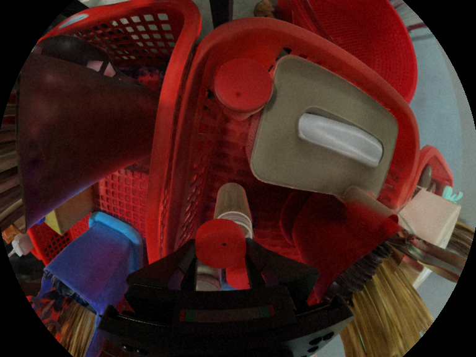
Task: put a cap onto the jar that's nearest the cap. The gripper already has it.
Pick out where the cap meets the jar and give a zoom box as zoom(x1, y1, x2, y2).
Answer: zoom(160, 170, 280, 290)
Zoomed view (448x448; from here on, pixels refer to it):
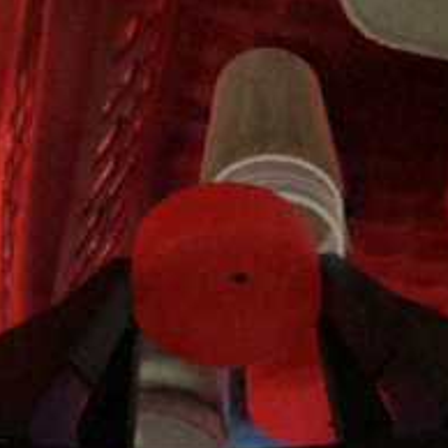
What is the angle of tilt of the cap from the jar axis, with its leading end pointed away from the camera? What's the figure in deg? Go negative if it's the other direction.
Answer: 1
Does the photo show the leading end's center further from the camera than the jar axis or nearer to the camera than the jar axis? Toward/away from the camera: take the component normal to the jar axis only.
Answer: nearer
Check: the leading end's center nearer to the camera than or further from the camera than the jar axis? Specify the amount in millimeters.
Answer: nearer, 1.3 mm
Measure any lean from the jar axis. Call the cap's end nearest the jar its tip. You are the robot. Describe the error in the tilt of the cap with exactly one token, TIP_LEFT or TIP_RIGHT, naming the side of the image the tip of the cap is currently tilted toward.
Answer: TIP_LEFT
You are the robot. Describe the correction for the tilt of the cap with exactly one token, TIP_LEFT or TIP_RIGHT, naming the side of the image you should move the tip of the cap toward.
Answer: TIP_RIGHT
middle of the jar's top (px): (273, 253)
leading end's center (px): (225, 258)
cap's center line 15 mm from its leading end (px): (227, 300)
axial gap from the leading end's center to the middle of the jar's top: 4.0 mm
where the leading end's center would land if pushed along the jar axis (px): (225, 248)
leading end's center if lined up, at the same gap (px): (273, 264)
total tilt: 4°
